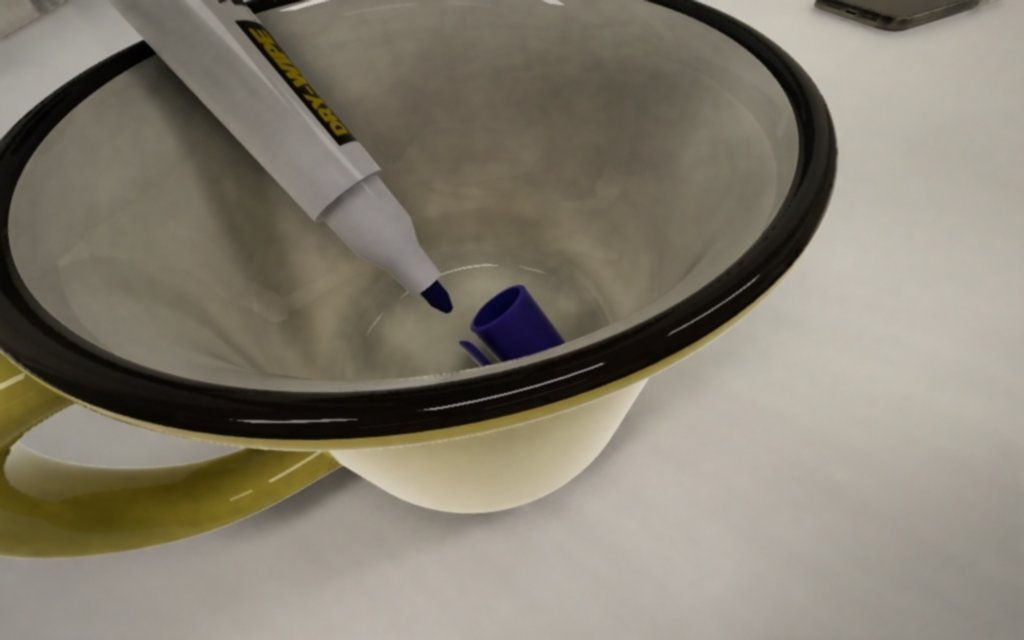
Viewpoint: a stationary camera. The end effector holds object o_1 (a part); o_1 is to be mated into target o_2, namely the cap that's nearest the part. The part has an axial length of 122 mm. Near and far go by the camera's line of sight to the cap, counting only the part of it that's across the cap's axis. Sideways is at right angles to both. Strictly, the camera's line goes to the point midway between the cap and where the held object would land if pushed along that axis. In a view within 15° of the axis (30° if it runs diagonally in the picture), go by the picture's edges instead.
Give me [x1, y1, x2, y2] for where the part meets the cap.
[310, 170, 570, 430]
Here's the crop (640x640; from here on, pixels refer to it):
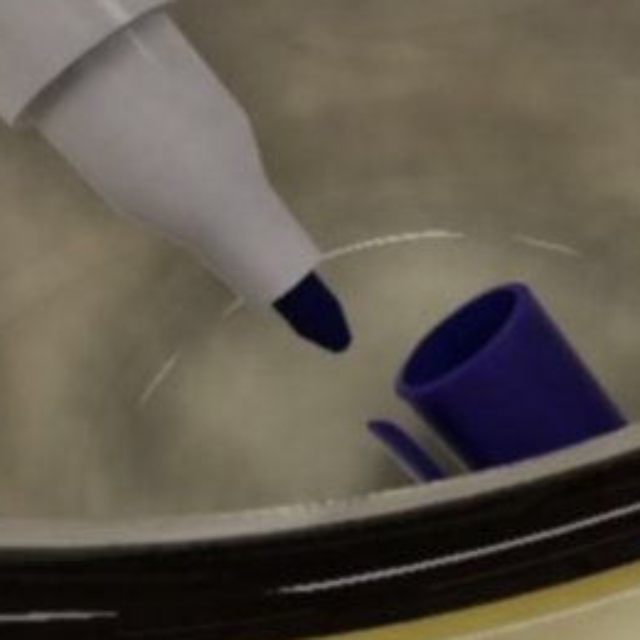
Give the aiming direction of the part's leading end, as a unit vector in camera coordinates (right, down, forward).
[0.58, 0.73, 0.36]
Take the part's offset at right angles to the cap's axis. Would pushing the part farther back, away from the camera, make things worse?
No
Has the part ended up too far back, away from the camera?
No
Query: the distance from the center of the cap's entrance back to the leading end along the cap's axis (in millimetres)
6.7
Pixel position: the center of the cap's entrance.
(458, 336)
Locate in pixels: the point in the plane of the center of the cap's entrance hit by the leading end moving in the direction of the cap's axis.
(396, 405)
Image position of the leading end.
(346, 349)
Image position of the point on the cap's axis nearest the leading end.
(413, 281)
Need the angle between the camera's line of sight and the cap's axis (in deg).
72
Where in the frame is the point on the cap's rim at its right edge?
(513, 290)
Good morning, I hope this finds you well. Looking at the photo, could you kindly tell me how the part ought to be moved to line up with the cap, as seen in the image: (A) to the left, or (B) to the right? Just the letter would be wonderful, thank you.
B
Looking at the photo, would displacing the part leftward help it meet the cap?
No
